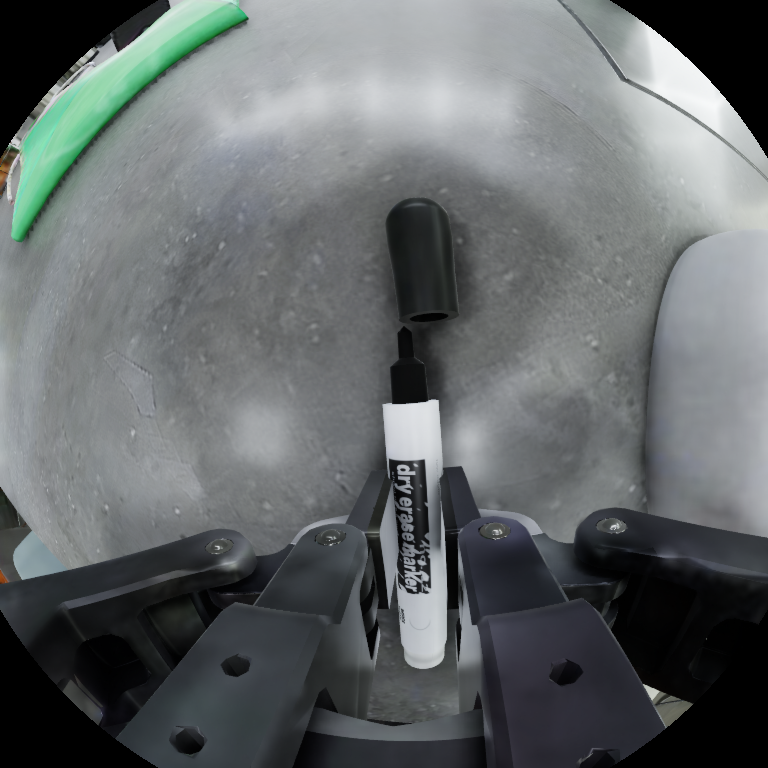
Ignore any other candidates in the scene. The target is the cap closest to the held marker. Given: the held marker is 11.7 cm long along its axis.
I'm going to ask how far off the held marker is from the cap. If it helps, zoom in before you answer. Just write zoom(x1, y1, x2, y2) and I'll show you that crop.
zoom(310, 280, 470, 440)
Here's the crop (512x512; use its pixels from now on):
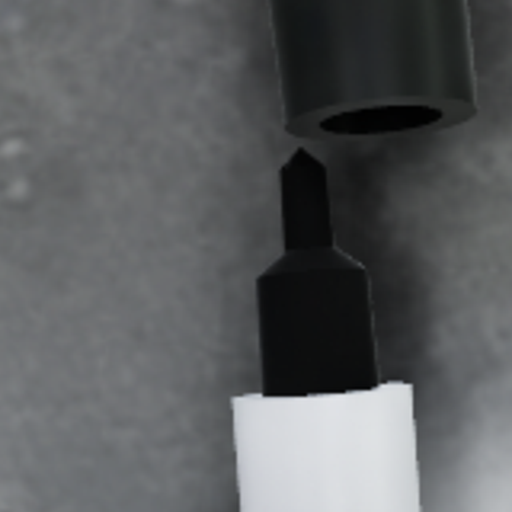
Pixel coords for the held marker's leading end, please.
(300, 146)
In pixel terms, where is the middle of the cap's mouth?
(380, 120)
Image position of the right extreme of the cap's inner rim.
(443, 115)
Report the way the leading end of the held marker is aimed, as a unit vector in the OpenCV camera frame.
[-0.08, -1.00, 0.01]
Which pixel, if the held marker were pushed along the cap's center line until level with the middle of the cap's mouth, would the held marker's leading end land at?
(298, 131)
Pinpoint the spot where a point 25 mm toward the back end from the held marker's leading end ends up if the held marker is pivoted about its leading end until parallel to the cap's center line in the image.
(325, 438)
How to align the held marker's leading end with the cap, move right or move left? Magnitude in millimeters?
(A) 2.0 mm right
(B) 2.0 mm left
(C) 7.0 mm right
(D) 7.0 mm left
C
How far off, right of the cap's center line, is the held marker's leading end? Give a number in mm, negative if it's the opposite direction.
-7.0
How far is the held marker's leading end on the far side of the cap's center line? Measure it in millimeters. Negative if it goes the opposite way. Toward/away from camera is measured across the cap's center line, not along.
1.2
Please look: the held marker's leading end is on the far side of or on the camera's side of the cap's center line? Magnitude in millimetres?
Far side, 1.2 mm
